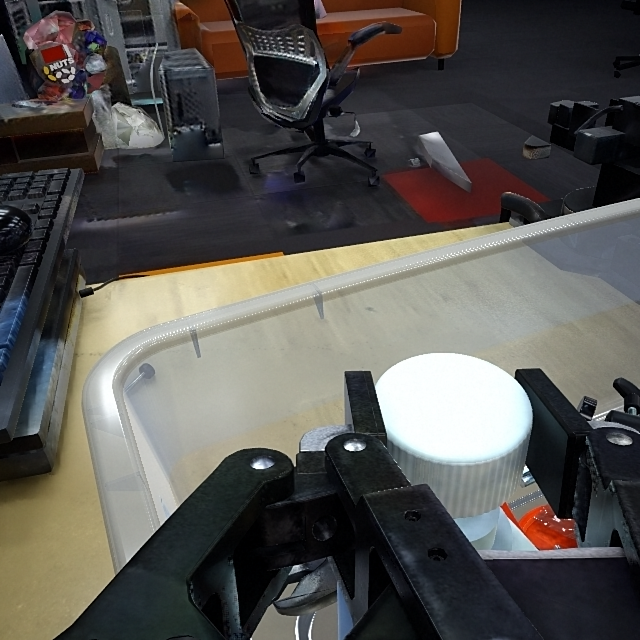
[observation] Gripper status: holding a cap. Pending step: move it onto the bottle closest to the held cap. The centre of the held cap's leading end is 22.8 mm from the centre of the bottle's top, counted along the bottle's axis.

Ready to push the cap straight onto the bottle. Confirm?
No. Tilt the cap's upper end 3° away from the camera, pivoting on its lower end. Shift the cap 3.2 mm right and 4.2 mm away from the camera. Then push it straight on.
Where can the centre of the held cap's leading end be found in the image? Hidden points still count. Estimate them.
(444, 455)
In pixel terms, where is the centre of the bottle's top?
(450, 502)
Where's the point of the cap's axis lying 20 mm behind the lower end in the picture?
(450, 401)
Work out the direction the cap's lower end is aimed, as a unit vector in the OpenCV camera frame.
[0.05, 0.81, 0.59]
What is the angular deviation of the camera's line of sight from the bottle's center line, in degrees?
41°
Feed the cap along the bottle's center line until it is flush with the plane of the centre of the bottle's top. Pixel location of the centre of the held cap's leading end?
(438, 511)
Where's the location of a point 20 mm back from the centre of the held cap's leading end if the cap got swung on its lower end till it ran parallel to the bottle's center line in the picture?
(451, 399)
